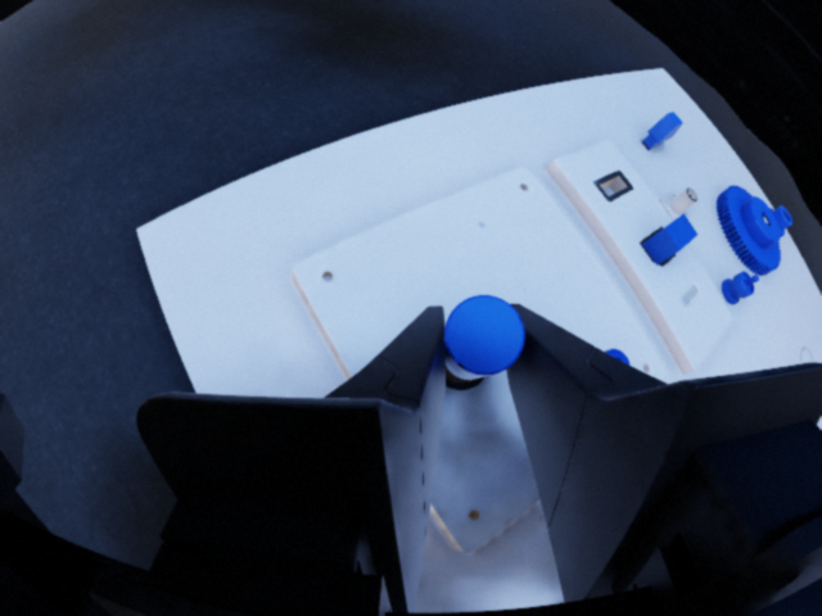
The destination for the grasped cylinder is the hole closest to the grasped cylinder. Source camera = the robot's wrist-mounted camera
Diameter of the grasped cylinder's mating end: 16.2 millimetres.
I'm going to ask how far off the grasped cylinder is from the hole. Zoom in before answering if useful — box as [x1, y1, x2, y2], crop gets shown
[390, 200, 630, 440]
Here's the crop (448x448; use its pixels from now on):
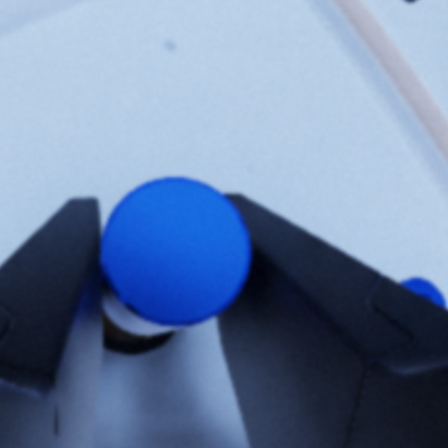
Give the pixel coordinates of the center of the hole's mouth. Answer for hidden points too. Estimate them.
(127, 293)
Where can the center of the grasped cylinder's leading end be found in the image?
(146, 287)
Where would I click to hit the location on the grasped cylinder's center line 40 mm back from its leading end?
(167, 260)
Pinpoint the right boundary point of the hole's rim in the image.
(173, 294)
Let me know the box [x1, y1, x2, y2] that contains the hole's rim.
[80, 246, 173, 341]
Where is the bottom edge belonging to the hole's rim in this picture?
(129, 342)
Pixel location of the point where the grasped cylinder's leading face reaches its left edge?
(98, 287)
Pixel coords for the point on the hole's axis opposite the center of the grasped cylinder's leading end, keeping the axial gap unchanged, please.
(136, 287)
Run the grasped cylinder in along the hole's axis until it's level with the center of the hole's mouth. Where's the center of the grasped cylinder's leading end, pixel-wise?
(137, 294)
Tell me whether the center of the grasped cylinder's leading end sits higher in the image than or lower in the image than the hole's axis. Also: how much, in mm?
0 mm
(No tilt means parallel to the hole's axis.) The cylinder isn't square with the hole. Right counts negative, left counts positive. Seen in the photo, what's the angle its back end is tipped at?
15.1°
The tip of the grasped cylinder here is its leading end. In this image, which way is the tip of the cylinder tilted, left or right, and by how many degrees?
Right, 15.1 degrees
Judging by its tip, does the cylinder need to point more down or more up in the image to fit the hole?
down
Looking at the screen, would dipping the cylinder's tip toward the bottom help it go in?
Yes
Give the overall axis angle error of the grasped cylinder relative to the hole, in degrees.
17.6°
